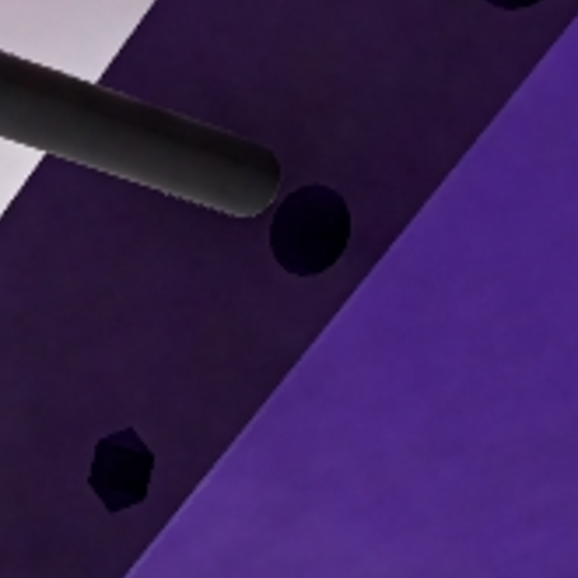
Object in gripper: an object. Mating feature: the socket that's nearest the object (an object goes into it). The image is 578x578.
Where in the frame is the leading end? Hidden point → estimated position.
(253, 181)

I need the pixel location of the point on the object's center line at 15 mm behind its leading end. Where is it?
(145, 143)

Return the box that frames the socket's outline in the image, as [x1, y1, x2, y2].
[270, 184, 350, 275]

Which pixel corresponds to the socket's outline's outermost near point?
(347, 244)

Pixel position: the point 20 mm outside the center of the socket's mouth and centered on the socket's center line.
(165, 178)

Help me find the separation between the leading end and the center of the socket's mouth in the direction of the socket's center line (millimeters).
6

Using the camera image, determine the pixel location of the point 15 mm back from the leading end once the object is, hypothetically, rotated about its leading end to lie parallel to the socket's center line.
(145, 141)

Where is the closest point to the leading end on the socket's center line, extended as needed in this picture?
(268, 215)

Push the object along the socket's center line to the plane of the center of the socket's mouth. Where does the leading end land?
(294, 196)

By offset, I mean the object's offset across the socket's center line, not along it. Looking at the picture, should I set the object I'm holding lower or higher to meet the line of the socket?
lower

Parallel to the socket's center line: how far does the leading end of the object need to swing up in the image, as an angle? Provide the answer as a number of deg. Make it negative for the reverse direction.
-1

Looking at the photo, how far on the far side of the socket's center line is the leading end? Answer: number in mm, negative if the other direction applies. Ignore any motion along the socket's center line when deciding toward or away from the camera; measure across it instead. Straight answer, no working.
3

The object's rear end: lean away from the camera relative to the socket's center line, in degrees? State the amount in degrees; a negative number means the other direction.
0
